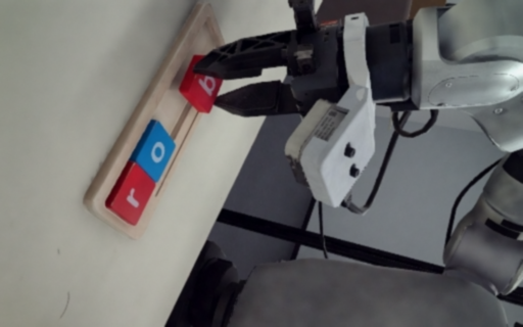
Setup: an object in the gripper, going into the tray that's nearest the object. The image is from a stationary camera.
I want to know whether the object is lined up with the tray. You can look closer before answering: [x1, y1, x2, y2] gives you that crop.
[110, 0, 350, 240]
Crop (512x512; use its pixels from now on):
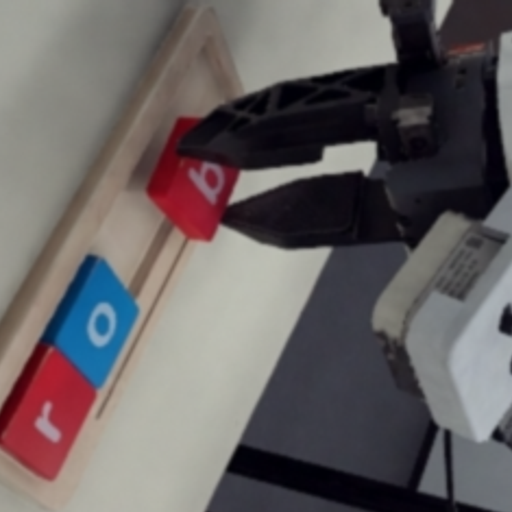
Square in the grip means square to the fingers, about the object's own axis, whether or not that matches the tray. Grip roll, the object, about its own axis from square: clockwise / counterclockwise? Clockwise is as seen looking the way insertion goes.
Counterclockwise
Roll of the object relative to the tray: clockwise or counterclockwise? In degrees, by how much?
8° counterclockwise
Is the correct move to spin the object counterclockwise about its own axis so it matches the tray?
No
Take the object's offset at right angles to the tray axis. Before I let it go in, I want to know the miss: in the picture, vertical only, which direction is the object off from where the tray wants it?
Down
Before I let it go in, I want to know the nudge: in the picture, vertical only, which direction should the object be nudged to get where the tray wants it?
Up
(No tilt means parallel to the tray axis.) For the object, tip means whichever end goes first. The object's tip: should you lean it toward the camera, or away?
toward
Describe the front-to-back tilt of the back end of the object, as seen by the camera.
Leaning toward the camera
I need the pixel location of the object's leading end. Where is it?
[184, 179]
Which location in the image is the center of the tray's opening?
[172, 166]
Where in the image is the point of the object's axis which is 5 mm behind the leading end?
[196, 180]
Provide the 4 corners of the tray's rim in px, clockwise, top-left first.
[211, 30], [238, 100], [131, 309], [88, 251]
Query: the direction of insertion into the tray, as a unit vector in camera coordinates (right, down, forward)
[-0.92, -0.20, 0.33]
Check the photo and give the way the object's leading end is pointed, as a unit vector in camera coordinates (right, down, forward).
[-0.88, -0.17, 0.44]
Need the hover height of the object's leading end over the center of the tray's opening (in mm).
4.4
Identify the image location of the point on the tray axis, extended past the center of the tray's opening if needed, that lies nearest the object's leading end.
[182, 168]
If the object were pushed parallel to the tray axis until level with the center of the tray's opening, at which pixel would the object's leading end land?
[173, 177]
